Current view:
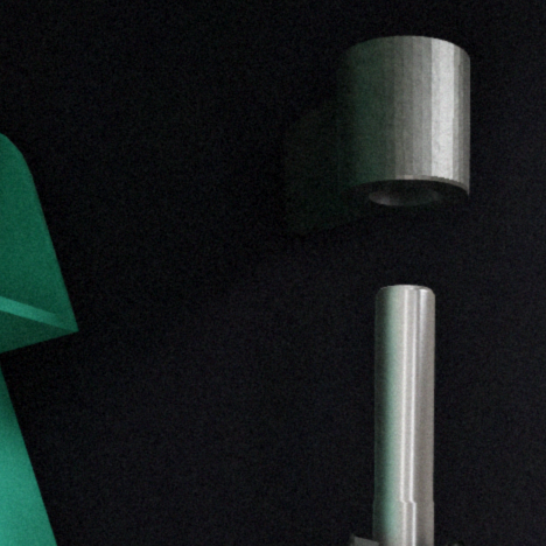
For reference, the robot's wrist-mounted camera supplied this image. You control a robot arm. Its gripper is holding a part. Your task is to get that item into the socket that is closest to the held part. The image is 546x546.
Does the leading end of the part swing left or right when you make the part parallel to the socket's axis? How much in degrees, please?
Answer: 1° left

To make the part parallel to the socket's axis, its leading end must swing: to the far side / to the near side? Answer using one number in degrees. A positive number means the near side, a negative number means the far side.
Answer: 4

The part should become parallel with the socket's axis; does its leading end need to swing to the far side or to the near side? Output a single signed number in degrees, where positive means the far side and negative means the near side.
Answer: -4

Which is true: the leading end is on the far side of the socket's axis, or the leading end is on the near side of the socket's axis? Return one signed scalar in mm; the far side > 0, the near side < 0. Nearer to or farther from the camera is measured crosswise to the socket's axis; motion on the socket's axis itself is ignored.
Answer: -3.5

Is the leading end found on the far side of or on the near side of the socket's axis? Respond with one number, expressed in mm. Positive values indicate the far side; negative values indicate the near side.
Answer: -3.5

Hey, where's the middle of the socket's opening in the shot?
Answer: [403, 197]

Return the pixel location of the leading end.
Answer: [405, 290]

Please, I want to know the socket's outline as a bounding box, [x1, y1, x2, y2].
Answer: [369, 187, 438, 205]

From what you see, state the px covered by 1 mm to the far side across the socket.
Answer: 1.5

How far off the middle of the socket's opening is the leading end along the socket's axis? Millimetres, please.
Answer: 15.6 mm

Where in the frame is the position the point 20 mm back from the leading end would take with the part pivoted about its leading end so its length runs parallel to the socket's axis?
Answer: [405, 412]

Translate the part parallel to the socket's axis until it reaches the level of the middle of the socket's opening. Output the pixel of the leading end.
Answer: [405, 191]
